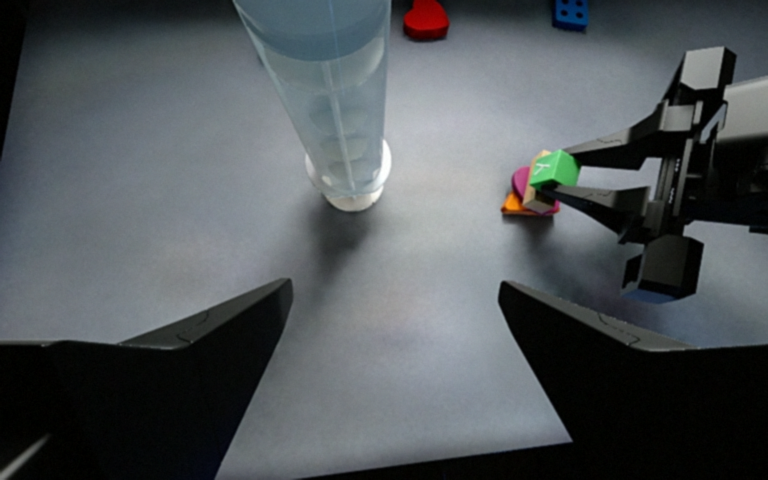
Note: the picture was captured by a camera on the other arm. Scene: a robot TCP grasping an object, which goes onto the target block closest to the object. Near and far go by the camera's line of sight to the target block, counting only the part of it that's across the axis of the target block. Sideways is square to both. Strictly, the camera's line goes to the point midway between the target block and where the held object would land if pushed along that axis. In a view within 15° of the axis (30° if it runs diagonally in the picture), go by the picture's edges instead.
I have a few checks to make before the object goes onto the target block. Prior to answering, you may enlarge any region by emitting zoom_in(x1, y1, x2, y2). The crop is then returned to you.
zoom_in(490, 110, 600, 220)
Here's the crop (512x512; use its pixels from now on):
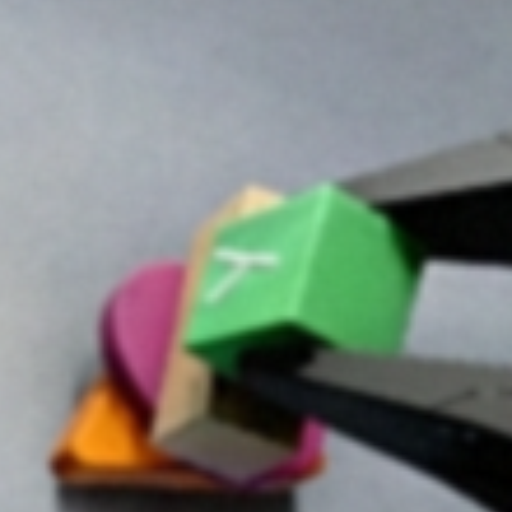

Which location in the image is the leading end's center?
[246, 316]

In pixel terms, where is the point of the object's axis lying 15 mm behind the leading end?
[311, 298]

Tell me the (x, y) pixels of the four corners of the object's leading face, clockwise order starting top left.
[215, 224], [312, 281], [276, 405], [177, 350]

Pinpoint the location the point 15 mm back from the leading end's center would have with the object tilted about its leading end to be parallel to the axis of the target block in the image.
[293, 284]

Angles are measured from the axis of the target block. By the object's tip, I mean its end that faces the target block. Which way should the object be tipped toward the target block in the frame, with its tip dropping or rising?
dropping

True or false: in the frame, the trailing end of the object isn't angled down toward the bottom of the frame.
False

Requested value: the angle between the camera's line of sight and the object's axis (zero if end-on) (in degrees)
49

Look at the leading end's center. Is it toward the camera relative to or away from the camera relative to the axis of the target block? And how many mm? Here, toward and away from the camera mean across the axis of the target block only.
13.2 mm toward

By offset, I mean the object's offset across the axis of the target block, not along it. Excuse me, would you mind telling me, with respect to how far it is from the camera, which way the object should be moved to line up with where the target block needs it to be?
Farther from the camera

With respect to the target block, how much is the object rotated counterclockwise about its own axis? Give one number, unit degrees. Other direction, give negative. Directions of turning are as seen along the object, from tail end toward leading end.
-2

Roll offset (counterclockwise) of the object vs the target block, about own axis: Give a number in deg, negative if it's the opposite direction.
-2

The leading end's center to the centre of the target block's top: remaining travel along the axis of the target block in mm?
9.0 mm

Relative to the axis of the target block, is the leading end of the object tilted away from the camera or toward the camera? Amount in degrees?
7 degrees toward

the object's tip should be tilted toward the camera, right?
no

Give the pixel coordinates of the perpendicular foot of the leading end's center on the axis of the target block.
[303, 298]

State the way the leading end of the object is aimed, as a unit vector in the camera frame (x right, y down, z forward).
[-0.28, 0.02, 0.96]

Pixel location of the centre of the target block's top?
[276, 316]

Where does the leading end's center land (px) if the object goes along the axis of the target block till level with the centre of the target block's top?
[221, 333]
